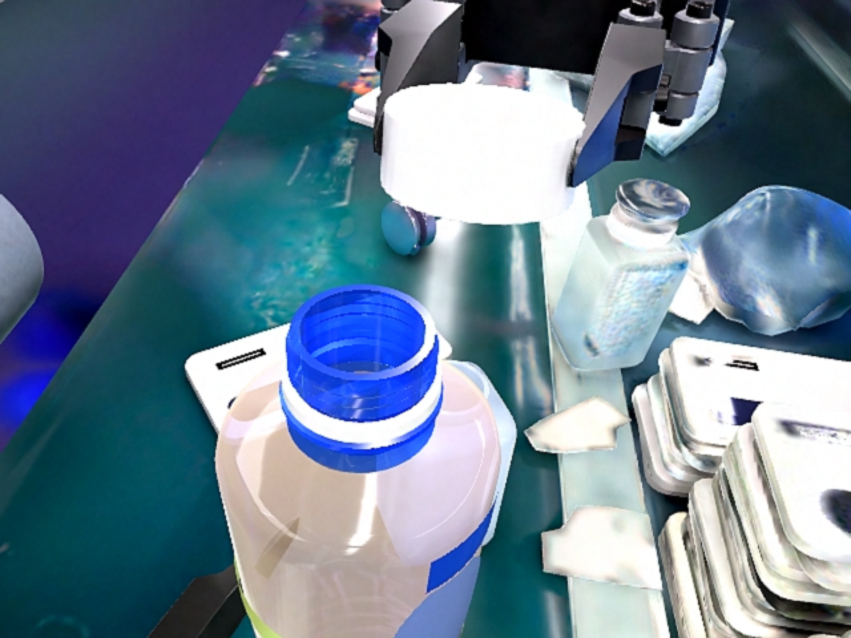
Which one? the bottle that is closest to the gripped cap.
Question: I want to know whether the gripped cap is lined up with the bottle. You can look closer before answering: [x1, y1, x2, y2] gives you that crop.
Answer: [150, 0, 640, 490]
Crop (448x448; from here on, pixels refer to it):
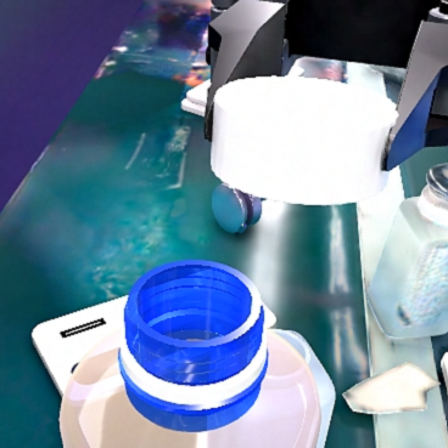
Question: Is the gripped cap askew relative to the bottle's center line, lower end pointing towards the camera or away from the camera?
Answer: towards
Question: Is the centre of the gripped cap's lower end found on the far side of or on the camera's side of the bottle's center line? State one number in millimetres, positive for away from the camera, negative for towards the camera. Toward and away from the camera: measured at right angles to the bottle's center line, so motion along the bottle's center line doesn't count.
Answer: +10.2
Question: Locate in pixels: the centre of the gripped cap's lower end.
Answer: (298, 170)
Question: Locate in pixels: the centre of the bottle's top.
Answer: (194, 300)
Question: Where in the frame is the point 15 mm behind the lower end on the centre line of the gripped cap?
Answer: (307, 98)
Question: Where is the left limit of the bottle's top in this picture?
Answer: (127, 294)
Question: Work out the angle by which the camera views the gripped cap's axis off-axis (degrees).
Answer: 70°
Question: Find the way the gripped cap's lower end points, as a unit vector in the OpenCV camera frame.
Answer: [-0.07, 0.86, 0.51]
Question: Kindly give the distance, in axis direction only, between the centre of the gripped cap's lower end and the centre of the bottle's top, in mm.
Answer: 29.3 mm
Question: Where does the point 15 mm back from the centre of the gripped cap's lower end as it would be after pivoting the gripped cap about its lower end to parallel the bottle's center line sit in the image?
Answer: (308, 102)
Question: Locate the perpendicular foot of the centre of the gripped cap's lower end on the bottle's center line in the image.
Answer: (197, 187)
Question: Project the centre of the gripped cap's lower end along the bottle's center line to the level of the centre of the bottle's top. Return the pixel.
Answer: (284, 279)
